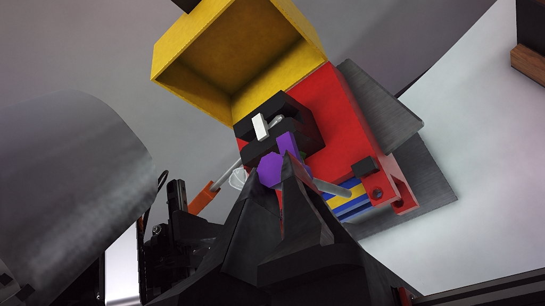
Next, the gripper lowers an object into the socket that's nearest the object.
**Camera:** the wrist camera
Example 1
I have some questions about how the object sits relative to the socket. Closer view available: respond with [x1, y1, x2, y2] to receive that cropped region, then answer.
[320, 140, 420, 240]
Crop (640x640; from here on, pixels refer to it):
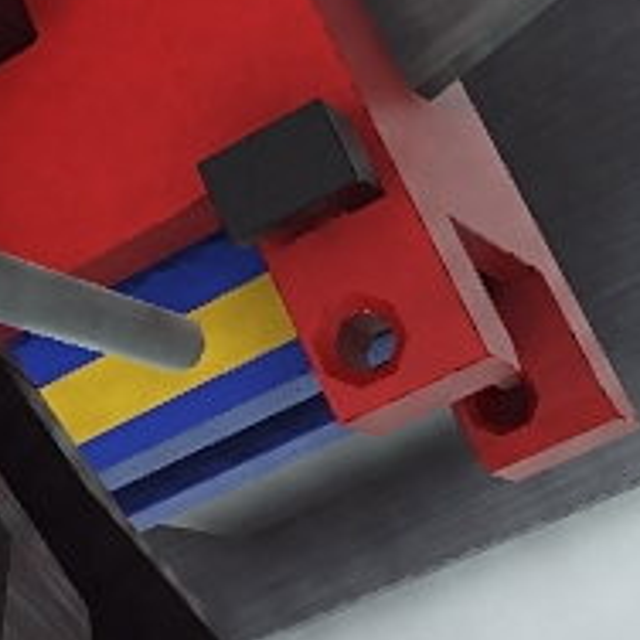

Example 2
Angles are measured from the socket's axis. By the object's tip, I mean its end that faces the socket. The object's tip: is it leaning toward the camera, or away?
away

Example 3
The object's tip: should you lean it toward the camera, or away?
toward

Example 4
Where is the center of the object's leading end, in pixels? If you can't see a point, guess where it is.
(195, 349)

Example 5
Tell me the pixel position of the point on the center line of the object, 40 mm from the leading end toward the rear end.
(28, 296)

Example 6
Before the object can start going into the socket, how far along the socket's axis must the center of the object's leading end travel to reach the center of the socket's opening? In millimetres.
43.5 mm

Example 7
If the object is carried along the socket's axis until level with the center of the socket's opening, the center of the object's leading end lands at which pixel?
(339, 399)

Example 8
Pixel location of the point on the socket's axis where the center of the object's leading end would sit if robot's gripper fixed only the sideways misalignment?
(219, 281)

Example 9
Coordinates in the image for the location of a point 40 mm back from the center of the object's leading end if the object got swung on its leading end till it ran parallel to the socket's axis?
(20, 288)

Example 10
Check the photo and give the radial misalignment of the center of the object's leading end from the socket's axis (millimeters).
7.8 mm
